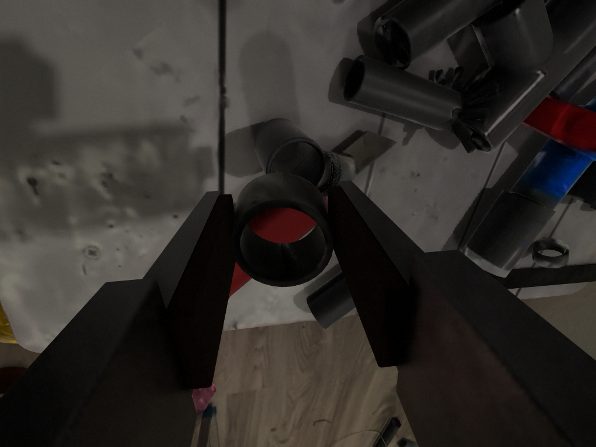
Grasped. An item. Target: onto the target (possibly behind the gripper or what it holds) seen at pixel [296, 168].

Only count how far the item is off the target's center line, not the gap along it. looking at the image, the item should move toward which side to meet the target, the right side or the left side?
the right side

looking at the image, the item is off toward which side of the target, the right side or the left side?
the left side

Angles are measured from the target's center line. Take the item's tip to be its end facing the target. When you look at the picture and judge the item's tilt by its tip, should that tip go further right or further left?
The tip should go further left.

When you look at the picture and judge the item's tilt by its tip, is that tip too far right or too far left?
The tip is too far right.

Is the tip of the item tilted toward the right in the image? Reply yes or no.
yes
